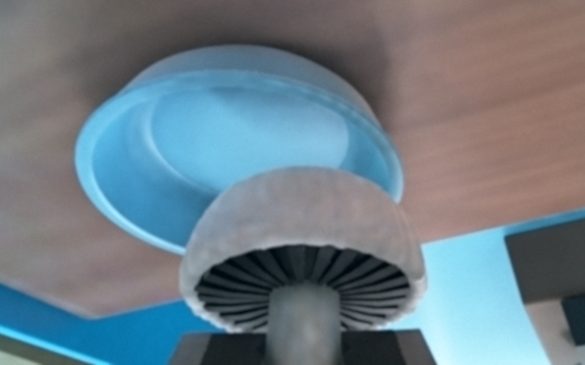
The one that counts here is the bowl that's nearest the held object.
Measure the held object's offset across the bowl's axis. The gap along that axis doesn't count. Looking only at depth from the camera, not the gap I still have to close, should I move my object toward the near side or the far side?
Toward the far side.
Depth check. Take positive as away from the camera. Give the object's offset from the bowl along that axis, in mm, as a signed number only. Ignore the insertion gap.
-6.1
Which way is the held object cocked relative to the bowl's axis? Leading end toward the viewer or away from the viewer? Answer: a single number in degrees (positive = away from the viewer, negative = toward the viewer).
1.1
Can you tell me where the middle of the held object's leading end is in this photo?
(306,213)
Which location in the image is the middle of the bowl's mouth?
(245,194)
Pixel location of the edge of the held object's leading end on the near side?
(315,159)
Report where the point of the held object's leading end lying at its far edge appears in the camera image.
(299,254)
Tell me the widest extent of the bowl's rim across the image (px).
300 px
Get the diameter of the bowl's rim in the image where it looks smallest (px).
170 px
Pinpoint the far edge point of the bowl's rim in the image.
(245,260)
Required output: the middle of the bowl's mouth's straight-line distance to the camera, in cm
10.9 cm
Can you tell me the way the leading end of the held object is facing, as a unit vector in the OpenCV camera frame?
[-0.02, -0.73, 0.68]
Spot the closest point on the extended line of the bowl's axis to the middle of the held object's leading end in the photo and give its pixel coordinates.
(241,224)
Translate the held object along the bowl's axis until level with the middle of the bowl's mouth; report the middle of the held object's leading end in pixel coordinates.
(306,183)
